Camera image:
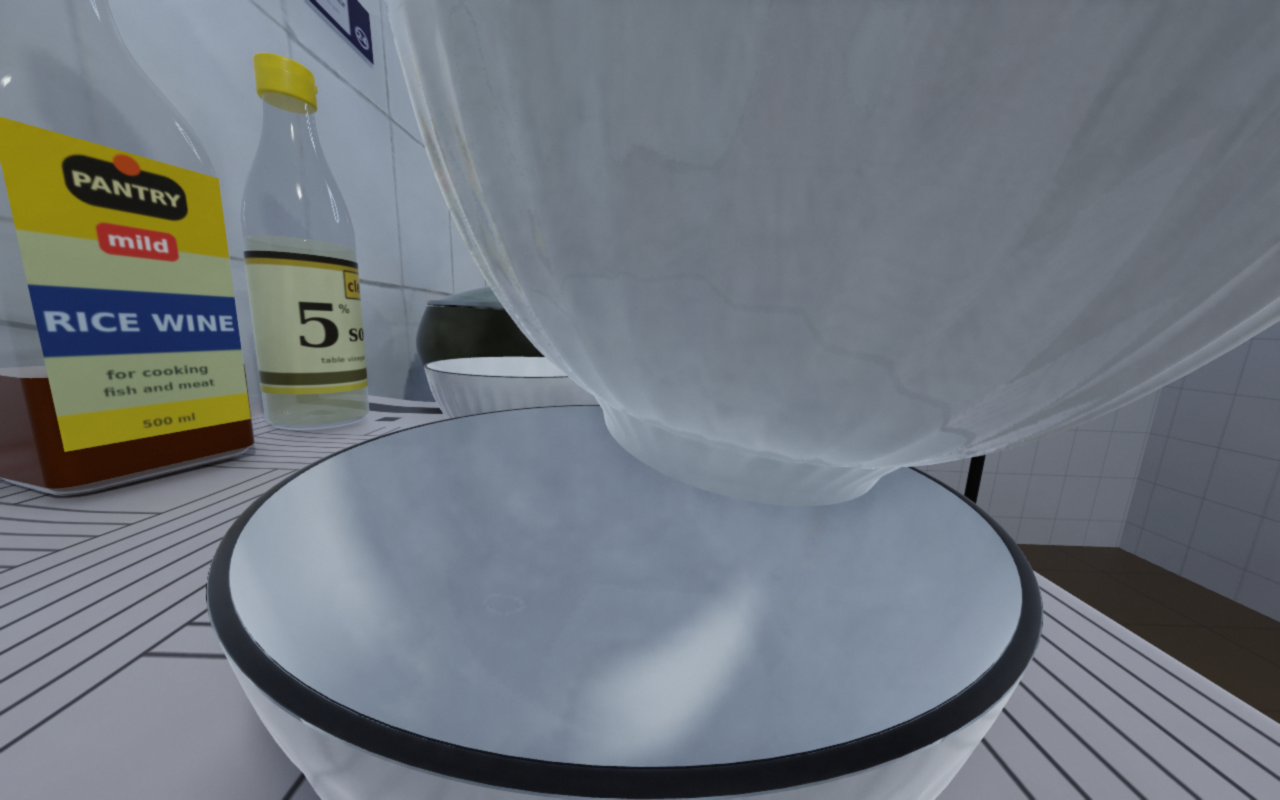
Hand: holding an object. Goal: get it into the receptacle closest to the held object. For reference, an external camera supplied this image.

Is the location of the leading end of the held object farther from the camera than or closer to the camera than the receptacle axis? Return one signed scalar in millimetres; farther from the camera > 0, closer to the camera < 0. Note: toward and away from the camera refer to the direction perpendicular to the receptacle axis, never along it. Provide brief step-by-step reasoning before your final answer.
Lower end at (734, 426), receptacle at (633, 462)
Gap along the axis ≈ 6.6 mm
Pushed straight in, it lands at (731, 456)
Its miss has a component of 13.0 px farther from the camera
Scale that way ≈ 1.55 px/mm
Offset = 13.0 / 1.55 = 8.4 mm
Answer: 8.4
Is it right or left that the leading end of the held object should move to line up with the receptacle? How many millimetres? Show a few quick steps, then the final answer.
Lower end at (734, 426), receptacle at (633, 462)
Gap along the axis ≈ 6.6 mm
Pushed straight in, it lands at (731, 456)
Its miss has a component of 97.4 px right
Scale that way ≈ 4.95 px/mm
Offset = 97.4 / 4.95 = 19.7 mm
Answer: 19.7 mm left
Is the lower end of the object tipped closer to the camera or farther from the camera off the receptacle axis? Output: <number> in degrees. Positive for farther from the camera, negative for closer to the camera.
10
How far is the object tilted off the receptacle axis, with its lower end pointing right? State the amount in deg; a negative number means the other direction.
-6
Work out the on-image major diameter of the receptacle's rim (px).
789
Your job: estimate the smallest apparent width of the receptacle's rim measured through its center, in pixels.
355
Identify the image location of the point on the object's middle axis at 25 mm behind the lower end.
(762, 305)
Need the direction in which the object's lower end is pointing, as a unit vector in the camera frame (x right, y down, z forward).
[-0.12, 0.92, 0.36]
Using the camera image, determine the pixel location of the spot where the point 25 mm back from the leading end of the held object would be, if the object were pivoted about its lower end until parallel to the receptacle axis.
(744, 303)
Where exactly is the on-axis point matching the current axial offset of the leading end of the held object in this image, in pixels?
(635, 429)
